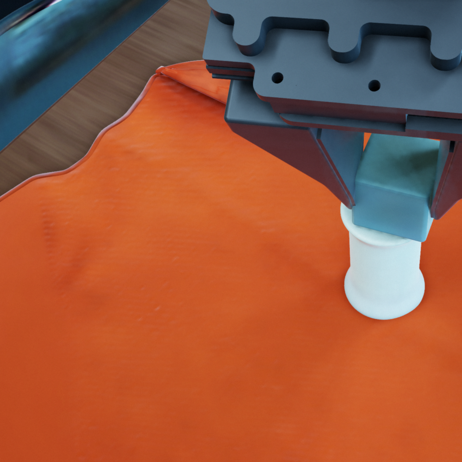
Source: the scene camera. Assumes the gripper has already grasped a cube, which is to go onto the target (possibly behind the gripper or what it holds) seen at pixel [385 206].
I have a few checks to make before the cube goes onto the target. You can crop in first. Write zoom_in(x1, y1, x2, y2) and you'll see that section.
zoom_in(262, 90, 462, 290)
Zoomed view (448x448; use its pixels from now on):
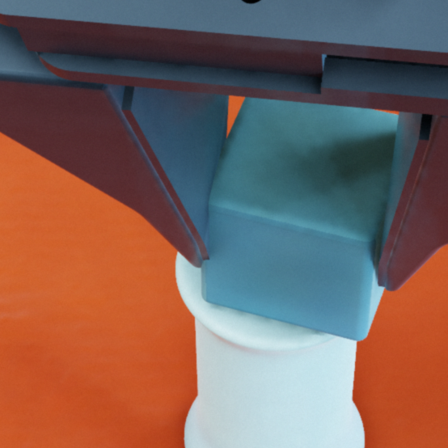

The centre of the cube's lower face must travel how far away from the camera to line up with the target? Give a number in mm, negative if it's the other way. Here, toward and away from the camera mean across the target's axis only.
0.5

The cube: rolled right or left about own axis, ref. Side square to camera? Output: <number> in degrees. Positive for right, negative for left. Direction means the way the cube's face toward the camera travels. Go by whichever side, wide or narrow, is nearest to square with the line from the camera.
-15

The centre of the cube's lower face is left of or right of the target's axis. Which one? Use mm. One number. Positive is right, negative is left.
3.9

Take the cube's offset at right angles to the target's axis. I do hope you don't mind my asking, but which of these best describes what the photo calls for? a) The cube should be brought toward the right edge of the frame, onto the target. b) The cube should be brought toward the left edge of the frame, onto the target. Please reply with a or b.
b

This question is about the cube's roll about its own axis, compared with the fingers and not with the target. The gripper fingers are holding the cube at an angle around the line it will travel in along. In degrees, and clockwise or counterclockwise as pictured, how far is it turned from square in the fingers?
9 degrees, clockwise

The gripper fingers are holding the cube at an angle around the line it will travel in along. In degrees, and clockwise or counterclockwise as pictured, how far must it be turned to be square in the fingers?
9 degrees, counterclockwise

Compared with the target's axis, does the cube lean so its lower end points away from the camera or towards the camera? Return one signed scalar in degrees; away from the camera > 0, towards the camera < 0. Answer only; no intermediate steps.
-1

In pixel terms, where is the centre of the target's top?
(277, 262)

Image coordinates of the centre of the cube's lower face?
(304, 263)

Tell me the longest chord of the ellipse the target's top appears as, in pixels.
205 px

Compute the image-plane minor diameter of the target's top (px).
161 px

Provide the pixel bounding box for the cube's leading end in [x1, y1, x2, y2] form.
[198, 186, 409, 347]

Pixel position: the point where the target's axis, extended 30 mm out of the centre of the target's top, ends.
(281, 123)

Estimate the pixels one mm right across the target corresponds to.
7.0

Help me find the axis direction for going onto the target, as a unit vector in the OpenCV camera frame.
[0.13, 0.58, 0.80]

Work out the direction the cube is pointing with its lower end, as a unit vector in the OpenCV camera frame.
[0.13, 0.60, 0.79]

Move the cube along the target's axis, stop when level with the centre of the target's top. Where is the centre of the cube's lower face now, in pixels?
(304, 265)

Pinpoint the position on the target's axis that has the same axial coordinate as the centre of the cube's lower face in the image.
(277, 259)
